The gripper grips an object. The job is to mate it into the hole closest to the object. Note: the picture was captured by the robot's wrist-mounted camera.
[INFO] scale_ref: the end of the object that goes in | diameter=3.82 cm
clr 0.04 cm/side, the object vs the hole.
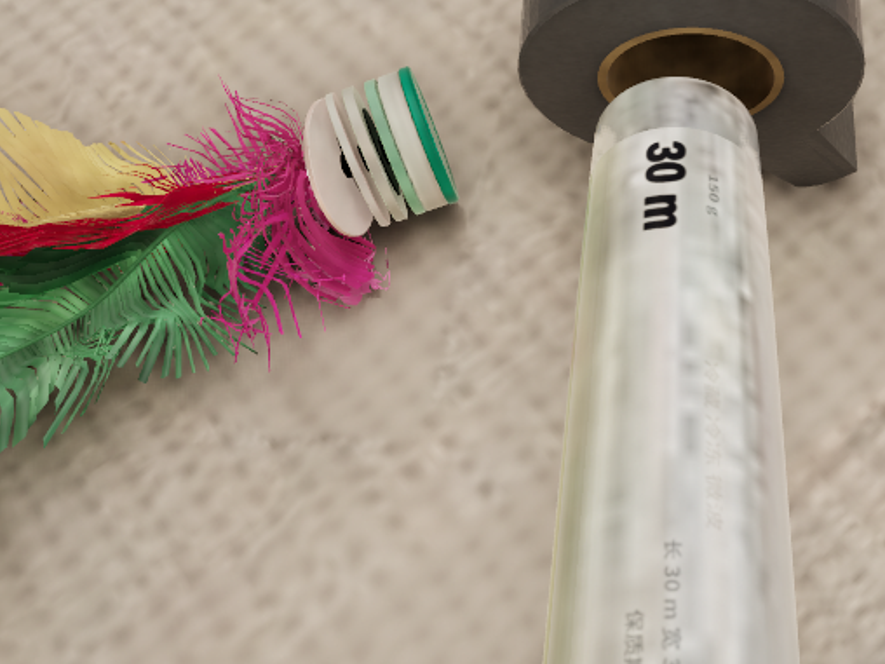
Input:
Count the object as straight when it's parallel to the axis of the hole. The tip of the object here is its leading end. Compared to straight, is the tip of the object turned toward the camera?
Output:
No

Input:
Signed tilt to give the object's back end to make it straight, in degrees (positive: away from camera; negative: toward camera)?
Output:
+20.2°

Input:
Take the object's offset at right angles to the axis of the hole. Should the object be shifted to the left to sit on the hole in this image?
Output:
No

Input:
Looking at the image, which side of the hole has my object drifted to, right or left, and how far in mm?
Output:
Left, 3.3 mm
